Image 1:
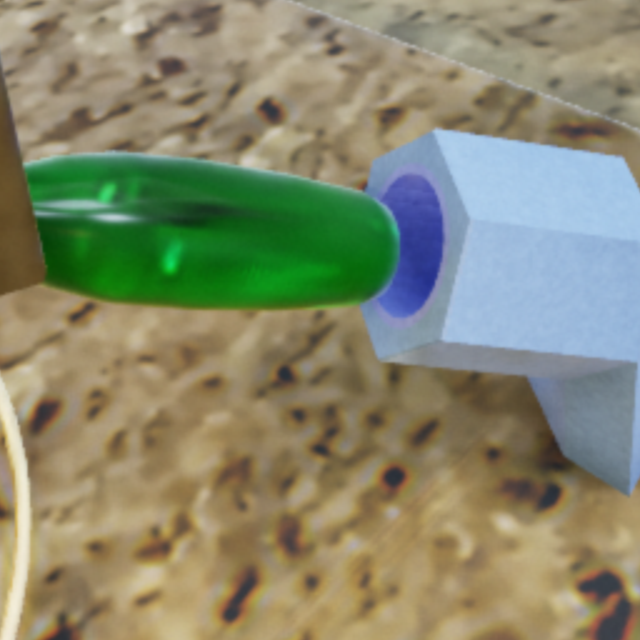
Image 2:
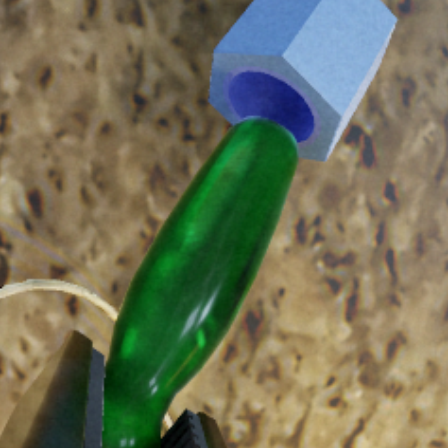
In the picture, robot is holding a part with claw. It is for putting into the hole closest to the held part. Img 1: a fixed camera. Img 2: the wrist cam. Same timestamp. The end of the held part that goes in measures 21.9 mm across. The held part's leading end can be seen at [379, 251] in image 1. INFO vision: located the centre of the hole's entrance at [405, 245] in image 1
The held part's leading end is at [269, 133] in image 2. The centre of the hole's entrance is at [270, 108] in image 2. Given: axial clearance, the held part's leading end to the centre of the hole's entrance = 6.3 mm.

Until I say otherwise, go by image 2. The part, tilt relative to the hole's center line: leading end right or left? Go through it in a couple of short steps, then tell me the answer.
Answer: Leading end at [269, 133]
50 mm back along its center line: [177, 310]
If it were straight, that would be at [157, 300]
The difference has a component of 22.6 px right
At about 4.81 px/mm, that's 22.6 / 4.81 = 4.7 mm
Its rear end leans asin(4.7 / 50) = 5° that way, so its leading end points left
Answer: left
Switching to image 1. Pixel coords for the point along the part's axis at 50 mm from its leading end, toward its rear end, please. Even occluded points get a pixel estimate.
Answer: [109, 226]
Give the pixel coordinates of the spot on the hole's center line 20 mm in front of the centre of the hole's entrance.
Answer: [298, 231]
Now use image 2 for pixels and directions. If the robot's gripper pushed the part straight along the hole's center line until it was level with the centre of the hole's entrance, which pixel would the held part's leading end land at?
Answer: [281, 116]
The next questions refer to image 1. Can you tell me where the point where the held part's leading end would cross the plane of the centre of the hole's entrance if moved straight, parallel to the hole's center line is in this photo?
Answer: [413, 255]
